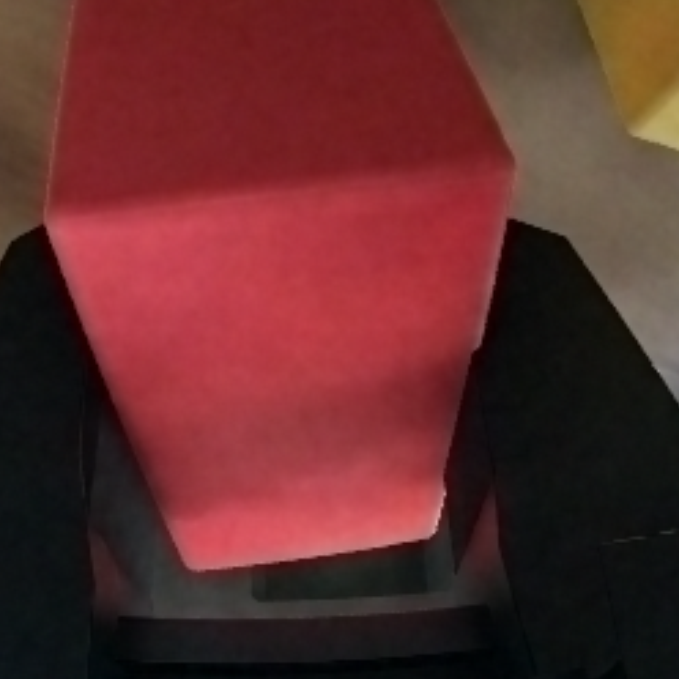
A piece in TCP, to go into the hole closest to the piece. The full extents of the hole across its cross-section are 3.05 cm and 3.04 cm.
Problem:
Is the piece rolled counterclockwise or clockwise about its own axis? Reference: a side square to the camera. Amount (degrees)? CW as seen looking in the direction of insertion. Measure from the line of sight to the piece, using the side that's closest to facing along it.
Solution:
Counterclockwise, 3 degrees
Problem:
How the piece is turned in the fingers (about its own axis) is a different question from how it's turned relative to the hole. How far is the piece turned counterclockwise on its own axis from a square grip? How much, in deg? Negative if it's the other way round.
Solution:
6
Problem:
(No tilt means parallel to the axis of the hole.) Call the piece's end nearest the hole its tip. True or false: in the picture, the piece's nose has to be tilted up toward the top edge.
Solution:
True
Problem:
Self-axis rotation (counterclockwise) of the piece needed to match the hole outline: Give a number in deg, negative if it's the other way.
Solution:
-6
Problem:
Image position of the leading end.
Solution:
(295, 452)
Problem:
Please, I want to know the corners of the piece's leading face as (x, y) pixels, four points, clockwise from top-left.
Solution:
(172, 369), (388, 341), (437, 539), (186, 575)
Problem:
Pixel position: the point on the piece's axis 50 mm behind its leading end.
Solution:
(269, 163)
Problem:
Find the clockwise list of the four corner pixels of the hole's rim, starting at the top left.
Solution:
(249, 417), (436, 408), (456, 590), (251, 601)
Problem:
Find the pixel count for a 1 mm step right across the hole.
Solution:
6.5
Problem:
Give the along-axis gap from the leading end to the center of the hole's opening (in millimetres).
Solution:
28.0 mm
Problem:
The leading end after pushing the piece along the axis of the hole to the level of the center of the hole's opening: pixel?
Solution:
(301, 508)
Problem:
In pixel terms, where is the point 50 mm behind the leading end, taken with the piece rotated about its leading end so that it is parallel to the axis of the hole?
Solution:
(274, 236)
